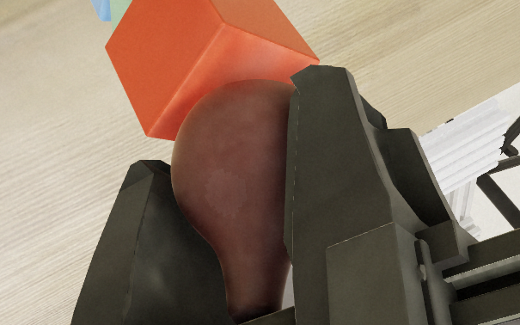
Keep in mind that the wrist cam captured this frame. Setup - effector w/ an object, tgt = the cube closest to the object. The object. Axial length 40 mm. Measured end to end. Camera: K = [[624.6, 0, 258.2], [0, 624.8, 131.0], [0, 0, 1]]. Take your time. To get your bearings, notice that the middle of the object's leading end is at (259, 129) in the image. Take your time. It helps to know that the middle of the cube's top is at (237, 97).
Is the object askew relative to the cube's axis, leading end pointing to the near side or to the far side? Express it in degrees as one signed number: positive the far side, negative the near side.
10.6
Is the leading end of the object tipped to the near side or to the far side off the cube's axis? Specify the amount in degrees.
10.6° to the far side
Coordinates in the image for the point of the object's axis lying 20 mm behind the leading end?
(256, 216)
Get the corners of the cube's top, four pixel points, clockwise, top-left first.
(223, 23), (325, 58), (248, 153), (144, 138)
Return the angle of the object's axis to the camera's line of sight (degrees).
49.7
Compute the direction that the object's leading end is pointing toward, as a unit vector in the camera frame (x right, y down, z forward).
[0.02, -0.77, 0.64]
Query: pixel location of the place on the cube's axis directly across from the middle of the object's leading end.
(257, 129)
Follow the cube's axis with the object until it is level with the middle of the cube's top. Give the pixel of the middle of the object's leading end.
(239, 97)
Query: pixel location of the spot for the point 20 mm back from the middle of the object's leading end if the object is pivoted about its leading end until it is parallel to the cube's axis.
(307, 207)
